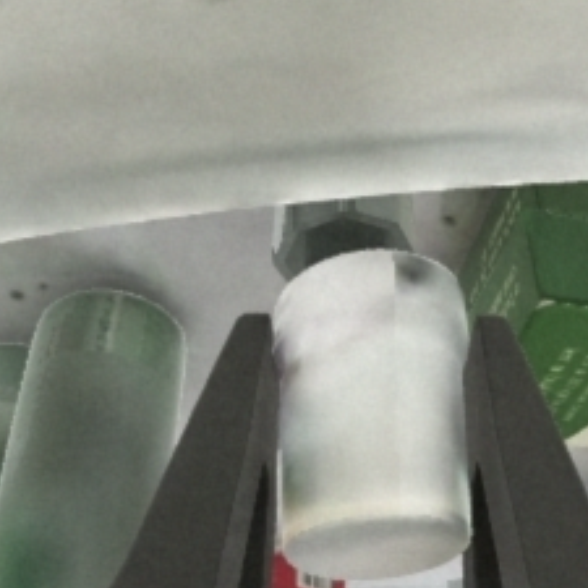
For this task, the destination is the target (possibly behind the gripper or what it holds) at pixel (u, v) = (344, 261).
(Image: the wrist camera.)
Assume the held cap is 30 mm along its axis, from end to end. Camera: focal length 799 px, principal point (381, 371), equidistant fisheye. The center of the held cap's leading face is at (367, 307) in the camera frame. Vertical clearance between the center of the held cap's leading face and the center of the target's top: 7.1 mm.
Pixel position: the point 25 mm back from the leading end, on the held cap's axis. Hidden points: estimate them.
(373, 509)
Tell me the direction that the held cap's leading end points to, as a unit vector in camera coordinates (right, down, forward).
[-0.03, -0.83, 0.56]
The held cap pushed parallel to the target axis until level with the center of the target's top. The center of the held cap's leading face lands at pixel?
(366, 261)
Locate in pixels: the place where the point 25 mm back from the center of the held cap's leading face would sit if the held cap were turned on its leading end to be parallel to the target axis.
(372, 509)
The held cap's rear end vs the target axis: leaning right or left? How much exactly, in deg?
0 deg
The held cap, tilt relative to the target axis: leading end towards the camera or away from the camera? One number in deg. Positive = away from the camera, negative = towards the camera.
0
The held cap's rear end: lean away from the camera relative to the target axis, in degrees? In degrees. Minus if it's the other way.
0
